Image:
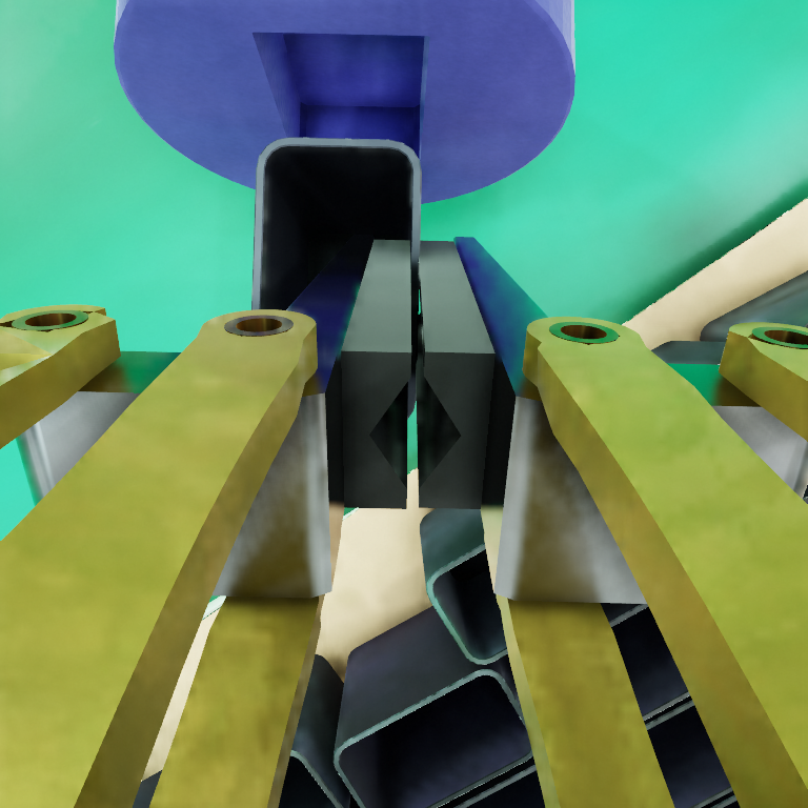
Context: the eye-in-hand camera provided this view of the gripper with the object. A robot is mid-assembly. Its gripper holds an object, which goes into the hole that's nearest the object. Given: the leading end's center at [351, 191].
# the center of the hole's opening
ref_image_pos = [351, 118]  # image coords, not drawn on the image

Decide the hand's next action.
Tilt the object's back end 4° nearer to the camera, pivoting on its leading end. Then slide it straight in.

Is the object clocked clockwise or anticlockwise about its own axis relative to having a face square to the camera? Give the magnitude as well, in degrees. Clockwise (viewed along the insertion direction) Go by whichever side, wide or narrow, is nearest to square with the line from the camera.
anticlockwise, 5°

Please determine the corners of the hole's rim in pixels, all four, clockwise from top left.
[251, 32], [430, 36], [418, 176], [299, 174]

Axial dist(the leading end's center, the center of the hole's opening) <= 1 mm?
no

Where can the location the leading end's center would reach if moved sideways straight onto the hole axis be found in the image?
[350, 190]
